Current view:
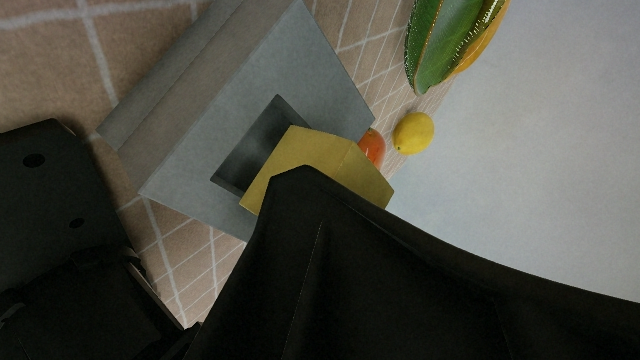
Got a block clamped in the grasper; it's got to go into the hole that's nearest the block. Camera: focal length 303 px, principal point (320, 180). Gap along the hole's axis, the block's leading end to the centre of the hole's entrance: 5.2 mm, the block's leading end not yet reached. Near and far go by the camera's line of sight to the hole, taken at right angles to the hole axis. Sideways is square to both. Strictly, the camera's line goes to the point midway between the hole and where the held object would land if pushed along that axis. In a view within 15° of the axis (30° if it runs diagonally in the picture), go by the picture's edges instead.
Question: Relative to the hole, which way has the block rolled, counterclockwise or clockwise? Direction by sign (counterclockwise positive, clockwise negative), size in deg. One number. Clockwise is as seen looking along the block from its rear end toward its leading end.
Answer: -0.3

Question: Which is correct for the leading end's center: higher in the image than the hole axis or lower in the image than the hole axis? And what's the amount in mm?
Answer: 4 mm lower

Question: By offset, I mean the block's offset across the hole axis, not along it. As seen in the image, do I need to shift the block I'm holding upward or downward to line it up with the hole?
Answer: upward

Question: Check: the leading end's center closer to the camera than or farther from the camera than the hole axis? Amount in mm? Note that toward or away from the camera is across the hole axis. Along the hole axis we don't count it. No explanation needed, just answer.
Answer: 8 mm farther

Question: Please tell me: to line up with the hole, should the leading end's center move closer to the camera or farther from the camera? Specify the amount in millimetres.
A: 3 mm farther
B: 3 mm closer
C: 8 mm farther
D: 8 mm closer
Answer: D

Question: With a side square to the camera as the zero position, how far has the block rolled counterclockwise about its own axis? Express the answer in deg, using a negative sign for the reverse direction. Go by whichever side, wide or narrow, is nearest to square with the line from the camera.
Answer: -10.7

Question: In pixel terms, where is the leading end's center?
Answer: (292, 183)

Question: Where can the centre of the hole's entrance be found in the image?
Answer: (278, 162)

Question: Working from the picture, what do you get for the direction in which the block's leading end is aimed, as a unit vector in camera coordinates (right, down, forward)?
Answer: [-0.69, -0.27, 0.67]

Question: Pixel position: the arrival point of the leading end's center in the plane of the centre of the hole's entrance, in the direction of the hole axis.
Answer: (285, 178)
